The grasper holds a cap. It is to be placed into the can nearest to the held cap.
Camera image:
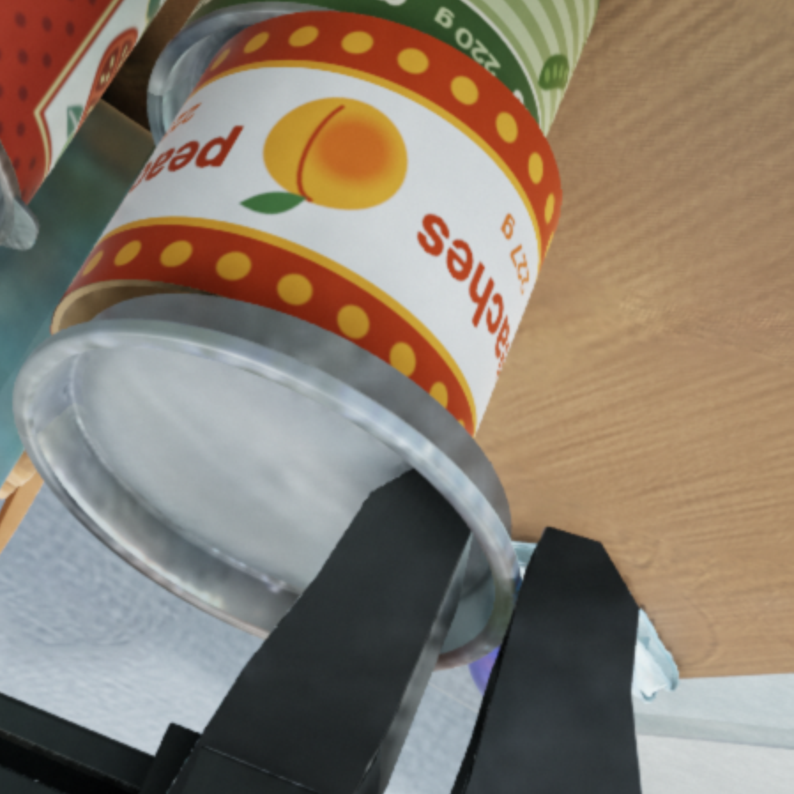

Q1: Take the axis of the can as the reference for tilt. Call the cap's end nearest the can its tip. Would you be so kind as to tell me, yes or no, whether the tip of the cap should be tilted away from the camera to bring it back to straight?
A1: No
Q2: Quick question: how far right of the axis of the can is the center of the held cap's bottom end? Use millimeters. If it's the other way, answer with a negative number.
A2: +7.0
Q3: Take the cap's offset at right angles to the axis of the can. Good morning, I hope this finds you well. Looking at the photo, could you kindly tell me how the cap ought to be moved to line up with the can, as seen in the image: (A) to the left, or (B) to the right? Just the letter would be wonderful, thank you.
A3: A
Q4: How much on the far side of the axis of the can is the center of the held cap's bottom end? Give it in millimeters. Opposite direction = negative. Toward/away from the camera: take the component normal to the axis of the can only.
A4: -23.6
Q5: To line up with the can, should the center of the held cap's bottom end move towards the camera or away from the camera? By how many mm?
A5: 23.6 mm away
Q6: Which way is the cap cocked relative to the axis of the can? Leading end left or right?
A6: Right
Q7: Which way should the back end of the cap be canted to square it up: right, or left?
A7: It should be canted right.
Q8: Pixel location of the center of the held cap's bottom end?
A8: (278,465)
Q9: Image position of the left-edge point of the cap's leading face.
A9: (70,354)
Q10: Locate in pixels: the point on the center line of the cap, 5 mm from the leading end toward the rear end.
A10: (262,496)
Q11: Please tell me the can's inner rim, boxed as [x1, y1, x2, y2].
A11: [59, 284, 441, 531]
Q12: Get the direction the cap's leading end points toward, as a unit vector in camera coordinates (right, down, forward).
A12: [0.42, -0.75, 0.51]
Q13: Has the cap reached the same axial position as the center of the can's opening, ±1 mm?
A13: No
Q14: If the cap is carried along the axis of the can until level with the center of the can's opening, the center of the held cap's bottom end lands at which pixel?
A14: (321,377)
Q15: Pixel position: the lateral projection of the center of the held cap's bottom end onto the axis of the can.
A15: (204,499)
